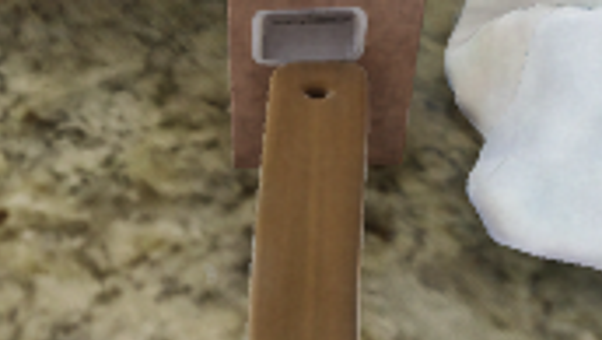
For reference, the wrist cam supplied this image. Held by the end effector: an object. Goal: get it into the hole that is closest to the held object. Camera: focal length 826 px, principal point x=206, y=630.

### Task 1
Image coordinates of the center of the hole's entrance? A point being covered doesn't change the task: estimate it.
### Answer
x=308, y=37
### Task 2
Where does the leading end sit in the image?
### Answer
x=318, y=78
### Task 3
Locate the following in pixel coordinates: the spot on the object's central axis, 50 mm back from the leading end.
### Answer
x=315, y=178
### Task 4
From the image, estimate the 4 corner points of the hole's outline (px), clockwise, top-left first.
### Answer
x=258, y=14, x=360, y=10, x=356, y=59, x=258, y=62
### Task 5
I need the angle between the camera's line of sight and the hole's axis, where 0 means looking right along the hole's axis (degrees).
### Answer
27°
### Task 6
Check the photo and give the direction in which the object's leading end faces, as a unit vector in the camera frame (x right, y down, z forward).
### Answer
[0.09, -0.83, 0.55]
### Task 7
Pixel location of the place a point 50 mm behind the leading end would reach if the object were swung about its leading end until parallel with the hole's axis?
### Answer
x=316, y=202
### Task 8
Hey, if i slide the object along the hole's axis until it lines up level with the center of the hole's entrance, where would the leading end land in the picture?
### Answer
x=318, y=65
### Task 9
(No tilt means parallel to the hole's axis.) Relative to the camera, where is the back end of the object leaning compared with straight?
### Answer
Toward the camera
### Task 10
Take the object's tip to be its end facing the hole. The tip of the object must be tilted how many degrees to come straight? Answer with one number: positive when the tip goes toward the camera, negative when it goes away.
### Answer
+6°
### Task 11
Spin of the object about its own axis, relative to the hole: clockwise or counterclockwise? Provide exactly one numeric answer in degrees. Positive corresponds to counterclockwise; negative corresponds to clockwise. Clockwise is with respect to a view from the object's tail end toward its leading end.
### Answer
-1
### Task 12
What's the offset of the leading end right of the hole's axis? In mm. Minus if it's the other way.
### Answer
+3
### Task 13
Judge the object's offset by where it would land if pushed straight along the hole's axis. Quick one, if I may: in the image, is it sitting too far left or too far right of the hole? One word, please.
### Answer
right
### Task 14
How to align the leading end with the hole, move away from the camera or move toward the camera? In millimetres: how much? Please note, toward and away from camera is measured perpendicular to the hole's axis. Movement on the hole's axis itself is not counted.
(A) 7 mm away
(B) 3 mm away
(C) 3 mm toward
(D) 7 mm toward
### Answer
D
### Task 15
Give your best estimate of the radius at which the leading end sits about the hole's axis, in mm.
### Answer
8 mm
